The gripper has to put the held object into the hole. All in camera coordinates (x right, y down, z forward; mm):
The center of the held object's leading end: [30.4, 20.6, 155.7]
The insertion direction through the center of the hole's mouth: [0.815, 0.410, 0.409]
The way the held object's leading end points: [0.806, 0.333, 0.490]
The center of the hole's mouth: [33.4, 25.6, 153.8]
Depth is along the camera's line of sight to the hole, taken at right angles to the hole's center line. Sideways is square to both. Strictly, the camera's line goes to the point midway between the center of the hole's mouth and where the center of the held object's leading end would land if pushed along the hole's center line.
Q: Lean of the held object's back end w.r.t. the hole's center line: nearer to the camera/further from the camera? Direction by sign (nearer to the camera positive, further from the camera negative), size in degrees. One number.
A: +5
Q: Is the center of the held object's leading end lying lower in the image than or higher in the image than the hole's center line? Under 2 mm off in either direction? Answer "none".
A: Higher
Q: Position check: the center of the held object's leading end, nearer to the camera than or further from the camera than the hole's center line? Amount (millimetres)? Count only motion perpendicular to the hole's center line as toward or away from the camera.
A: Further, 3.6 mm
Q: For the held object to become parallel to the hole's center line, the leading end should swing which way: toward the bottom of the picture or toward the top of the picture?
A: Down
